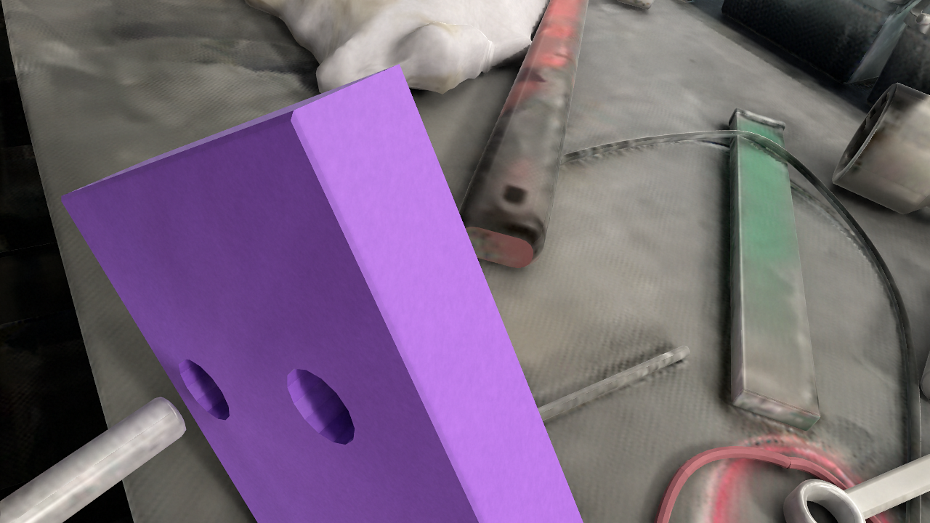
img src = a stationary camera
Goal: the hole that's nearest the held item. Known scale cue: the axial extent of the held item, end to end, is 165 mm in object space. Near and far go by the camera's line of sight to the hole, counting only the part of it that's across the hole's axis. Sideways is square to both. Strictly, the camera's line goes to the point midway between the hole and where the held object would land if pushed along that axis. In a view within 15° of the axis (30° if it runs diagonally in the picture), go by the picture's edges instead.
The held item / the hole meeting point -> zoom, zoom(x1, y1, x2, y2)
zoom(20, 253, 290, 523)
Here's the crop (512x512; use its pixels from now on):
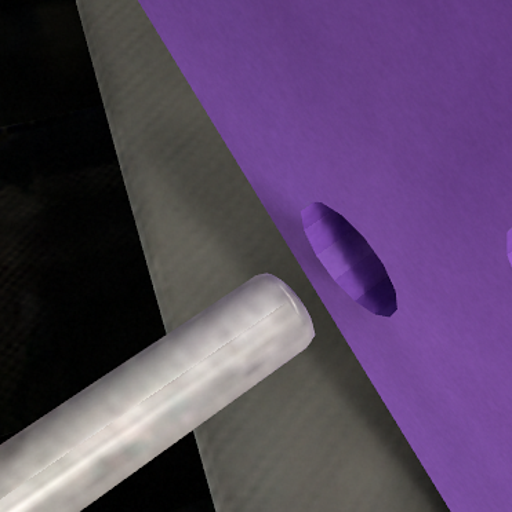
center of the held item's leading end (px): (293, 303)
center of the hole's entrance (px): (348, 259)
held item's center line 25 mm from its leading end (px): (49, 468)
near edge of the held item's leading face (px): (303, 296)
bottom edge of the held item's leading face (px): (319, 339)
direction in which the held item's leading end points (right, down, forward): [0.62, -0.46, 0.63]
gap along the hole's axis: 6.0 mm
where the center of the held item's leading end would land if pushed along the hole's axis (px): (341, 268)

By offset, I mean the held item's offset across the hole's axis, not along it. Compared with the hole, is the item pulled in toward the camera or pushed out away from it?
Pushed out

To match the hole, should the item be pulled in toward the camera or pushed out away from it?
Pulled in

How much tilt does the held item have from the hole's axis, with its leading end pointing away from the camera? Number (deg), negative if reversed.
-2.9

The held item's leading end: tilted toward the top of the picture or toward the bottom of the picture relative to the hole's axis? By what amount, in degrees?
down, 2.1°

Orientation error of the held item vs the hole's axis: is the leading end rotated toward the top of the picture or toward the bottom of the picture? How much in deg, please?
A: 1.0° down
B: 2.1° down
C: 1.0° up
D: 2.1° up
B
